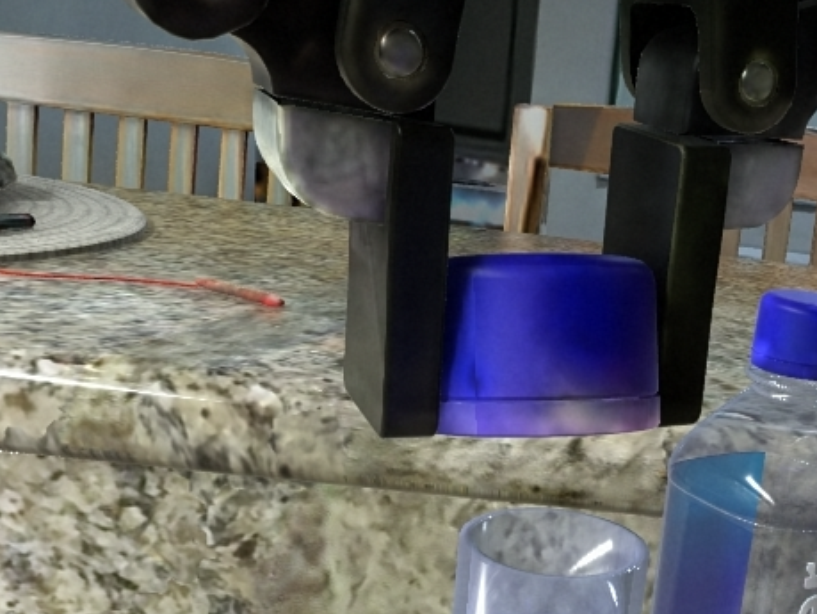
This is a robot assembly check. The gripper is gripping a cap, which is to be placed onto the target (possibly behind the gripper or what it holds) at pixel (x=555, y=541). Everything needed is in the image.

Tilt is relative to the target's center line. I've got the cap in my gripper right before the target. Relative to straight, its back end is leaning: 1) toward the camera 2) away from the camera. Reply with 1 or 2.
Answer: 2
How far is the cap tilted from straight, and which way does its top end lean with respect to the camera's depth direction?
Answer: 12 degrees, top end away from the camera
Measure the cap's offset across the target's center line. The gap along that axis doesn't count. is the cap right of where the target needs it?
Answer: no
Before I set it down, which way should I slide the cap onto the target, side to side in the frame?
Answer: Right
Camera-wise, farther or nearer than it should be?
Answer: Farther
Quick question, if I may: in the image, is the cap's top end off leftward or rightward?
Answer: It is off 7° leftward.
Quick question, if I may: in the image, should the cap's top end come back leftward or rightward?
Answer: It should come back 7° rightward.
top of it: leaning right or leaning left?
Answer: left
